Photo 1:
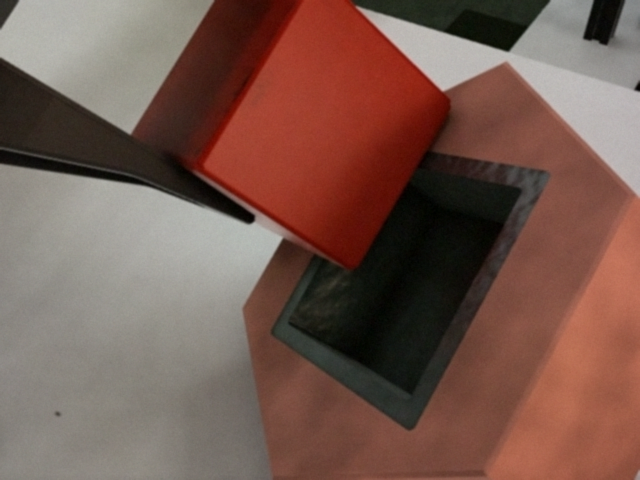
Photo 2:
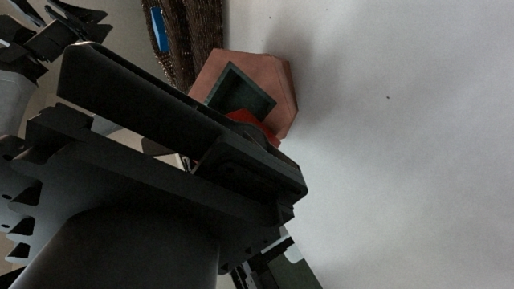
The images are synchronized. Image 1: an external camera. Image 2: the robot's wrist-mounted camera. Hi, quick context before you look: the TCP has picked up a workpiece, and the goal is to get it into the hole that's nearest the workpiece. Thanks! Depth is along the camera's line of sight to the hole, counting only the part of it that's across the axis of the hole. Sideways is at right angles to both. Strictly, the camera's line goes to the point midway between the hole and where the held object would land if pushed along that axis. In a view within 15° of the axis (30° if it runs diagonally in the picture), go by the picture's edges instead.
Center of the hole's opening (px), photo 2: [235, 106]
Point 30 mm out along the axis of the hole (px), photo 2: [222, 110]
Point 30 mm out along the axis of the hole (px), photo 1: [302, 202]
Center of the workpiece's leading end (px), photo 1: [350, 171]
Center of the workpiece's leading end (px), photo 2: [248, 141]
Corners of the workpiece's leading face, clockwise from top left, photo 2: [244, 107], [282, 142], [251, 172], [218, 140]
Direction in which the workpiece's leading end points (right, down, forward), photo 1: [0.69, 0.46, 0.56]
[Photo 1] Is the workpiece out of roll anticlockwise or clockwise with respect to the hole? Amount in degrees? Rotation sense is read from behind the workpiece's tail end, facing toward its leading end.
1° clockwise
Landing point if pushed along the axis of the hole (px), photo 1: [354, 174]
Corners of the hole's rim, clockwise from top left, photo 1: [379, 159], [523, 188], [408, 401], [286, 323]
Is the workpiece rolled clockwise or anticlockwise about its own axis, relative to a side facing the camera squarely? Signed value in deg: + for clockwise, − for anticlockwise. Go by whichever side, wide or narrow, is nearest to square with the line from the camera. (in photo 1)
-12
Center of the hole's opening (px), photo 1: [391, 263]
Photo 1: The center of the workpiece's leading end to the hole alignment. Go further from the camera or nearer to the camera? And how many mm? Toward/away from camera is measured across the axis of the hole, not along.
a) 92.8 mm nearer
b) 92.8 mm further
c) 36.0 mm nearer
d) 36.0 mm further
c
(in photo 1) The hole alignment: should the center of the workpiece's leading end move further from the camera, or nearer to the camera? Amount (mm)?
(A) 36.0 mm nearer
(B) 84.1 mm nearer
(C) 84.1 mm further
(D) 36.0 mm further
A
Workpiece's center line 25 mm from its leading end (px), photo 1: [286, 122]
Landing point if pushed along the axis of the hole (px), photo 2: [248, 141]
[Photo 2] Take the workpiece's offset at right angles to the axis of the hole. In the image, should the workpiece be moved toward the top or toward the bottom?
Top
